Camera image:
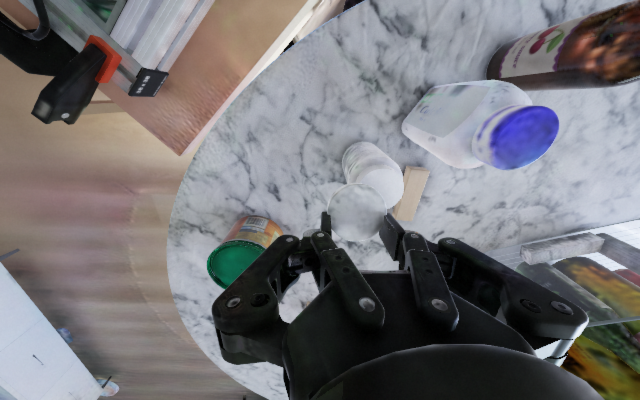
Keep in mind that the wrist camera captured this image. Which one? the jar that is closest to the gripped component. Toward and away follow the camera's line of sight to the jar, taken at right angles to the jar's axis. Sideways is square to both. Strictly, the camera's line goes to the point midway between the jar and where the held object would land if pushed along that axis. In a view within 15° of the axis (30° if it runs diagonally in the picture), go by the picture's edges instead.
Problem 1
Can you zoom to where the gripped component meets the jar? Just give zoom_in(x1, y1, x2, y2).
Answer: zoom_in(250, 110, 430, 290)
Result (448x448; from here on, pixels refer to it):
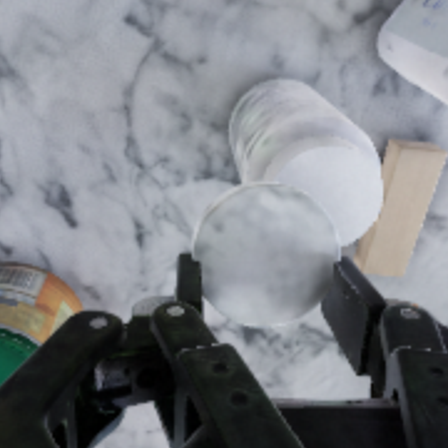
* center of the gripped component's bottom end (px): (259, 249)
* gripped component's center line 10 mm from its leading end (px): (265, 254)
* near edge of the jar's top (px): (303, 151)
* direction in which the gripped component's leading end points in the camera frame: [-0.01, -0.13, 0.99]
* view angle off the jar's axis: 28°
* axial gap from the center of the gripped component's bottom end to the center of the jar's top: 14 mm
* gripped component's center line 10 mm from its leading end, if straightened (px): (264, 264)
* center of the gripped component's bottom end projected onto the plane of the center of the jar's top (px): (254, 230)

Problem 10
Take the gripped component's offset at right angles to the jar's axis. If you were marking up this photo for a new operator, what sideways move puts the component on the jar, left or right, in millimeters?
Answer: Right, 27 mm

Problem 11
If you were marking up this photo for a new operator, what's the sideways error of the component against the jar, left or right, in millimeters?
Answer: Left, 27 mm

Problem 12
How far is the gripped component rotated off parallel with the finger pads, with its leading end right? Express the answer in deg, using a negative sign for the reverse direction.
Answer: 0

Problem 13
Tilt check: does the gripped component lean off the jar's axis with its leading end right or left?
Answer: left

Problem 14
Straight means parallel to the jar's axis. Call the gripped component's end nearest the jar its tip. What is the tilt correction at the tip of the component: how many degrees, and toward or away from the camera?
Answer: 16° toward the camera
